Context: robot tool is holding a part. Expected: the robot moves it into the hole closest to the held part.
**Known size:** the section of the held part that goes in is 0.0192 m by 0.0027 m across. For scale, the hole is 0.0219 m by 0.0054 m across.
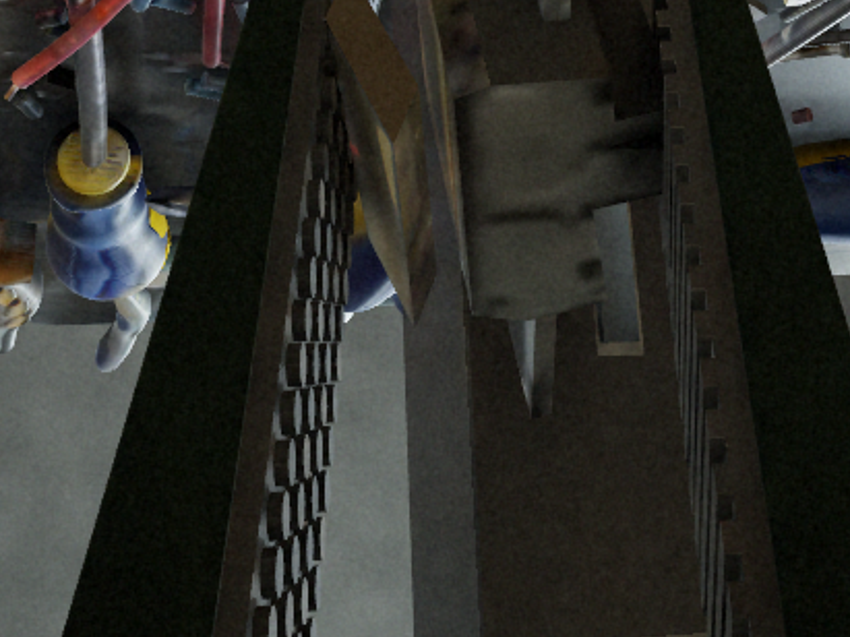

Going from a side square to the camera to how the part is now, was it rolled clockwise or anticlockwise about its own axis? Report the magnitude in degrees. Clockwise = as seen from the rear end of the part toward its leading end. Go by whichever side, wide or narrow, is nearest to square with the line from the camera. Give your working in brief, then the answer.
Across its leading end, its midline runs from (513, 348) to (533, 344)
Square to the camera, that would run from (513, 346) to (533, 346)
So it's rolled about 11° anticlockwise
Answer: 11 deg anticlockwise

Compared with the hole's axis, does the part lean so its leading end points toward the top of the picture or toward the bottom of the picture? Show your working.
Leading end at (523, 346)
50 mm back along its center line: (518, 52)
If it were straight, that would be at (667, 244)
The difference has a component of 197.9 px toward the top of the picture
At about 10.48 px/mm, that's 197.9 / 10.48 = 18.9 mm
Its rear end leans asin(18.9 / 50) = 22° that way, so its leading end points toward the bottom of the picture
Answer: down

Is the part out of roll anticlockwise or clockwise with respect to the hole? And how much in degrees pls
5 deg anticlockwise

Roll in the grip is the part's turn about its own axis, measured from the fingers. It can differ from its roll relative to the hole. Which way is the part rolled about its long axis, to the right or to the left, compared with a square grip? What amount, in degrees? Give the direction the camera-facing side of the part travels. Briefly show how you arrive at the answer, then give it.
Across its leading end, its midline runs from (513, 348) to (533, 344)
Square in the fingers, that would run from (513, 346) to (533, 346)
So it's rolled about 11° to the right
Answer: 11 deg right

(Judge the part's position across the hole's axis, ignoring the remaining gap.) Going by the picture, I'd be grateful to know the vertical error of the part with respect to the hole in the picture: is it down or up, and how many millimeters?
Down, 14.4 mm

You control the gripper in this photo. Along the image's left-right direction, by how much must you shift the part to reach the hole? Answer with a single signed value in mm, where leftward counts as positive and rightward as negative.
-15.0 mm

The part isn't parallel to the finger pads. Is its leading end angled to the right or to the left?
left
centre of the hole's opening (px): (611, 255)
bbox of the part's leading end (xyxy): [497, 278, 551, 420]
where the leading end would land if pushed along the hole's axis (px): (497, 365)
